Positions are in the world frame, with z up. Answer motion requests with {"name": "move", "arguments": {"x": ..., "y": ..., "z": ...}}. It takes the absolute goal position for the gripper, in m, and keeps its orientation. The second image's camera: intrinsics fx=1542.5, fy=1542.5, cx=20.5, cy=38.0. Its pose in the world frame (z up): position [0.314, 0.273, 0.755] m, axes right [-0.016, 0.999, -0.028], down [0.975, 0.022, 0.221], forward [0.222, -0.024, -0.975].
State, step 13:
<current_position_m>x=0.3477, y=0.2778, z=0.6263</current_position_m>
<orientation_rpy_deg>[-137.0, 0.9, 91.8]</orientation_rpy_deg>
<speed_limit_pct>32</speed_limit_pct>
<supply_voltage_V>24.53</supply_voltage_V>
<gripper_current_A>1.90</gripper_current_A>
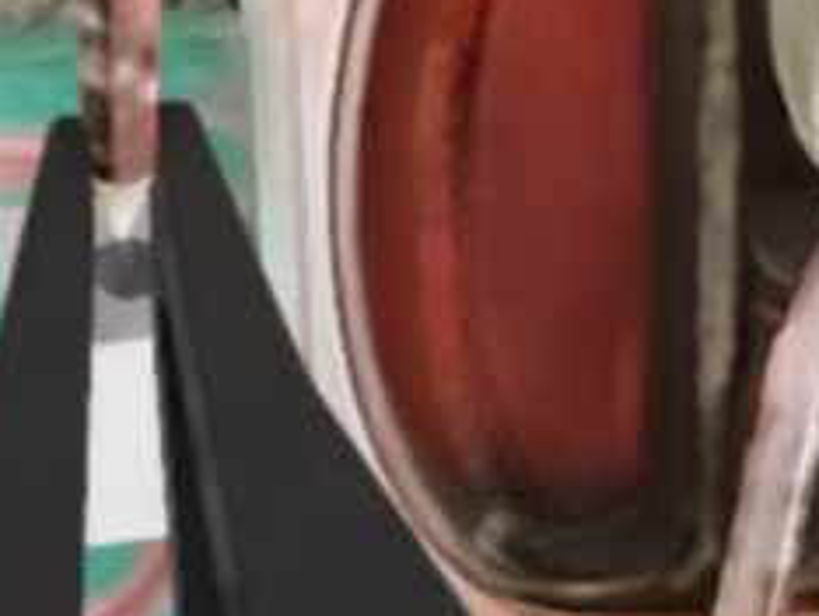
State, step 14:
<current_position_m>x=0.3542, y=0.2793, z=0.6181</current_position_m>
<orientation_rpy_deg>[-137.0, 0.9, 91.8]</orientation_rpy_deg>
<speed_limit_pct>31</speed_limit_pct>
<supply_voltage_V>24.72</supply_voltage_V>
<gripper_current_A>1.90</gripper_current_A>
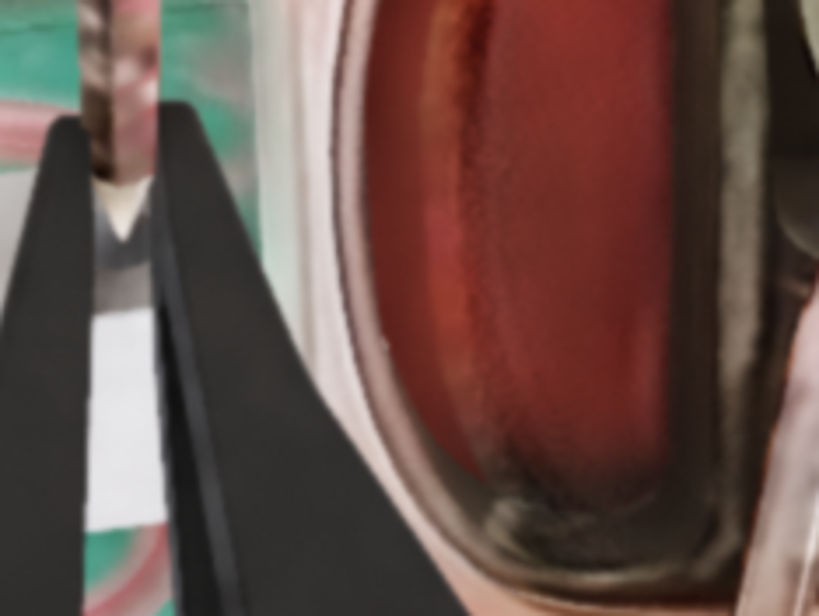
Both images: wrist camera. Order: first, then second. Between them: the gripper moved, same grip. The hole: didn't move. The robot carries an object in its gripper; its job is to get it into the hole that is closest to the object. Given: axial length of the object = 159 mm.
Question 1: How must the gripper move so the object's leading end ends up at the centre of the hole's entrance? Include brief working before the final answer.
Now at x=0.3542, y=0.2793, z=0.6181
Move by x=0.0032, y=0.0001, z=-0.0090
x: 0.3542 + 0.0032 = 0.3574
y: 0.2793 + 0.0001 = 0.2794
z: 0.6181 - 0.0090 = 0.6091
=> {"name": "move", "arguments": {"x": 0.3574, "y": 0.2794, "z": 0.6091}}

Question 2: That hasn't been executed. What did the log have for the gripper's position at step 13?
x=0.3477, y=0.2778, z=0.6263
